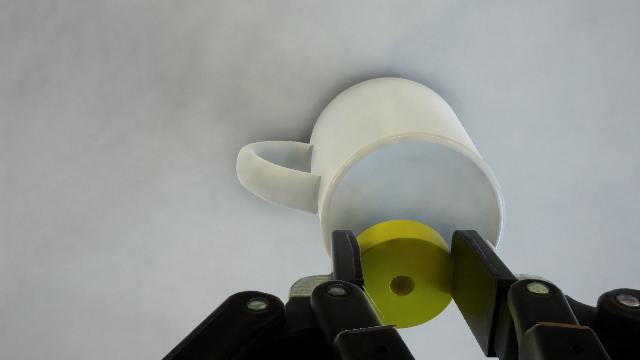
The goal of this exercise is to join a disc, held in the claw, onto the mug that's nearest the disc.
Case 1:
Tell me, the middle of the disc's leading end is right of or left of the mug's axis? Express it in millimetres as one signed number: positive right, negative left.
-9.6
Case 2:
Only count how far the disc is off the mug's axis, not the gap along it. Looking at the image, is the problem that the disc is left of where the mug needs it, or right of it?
It's left of it.
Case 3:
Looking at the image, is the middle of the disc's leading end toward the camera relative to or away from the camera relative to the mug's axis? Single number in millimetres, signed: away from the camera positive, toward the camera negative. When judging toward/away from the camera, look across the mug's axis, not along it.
8.9
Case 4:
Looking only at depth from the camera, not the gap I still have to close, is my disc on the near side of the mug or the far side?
It's on the far side.
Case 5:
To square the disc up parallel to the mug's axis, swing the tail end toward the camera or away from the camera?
toward
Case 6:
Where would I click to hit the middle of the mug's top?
(412, 223)
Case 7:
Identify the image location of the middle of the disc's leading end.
(396, 265)
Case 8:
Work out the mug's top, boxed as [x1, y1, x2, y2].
[337, 149, 488, 291]
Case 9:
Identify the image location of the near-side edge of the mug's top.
(390, 153)
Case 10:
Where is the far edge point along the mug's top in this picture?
(432, 288)
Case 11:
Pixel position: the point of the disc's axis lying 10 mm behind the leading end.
(401, 283)
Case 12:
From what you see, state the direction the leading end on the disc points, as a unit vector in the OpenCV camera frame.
[-0.03, -0.45, 0.89]
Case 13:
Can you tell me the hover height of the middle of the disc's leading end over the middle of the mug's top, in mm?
10.0
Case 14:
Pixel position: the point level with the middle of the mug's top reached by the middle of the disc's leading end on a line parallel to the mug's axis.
(393, 253)
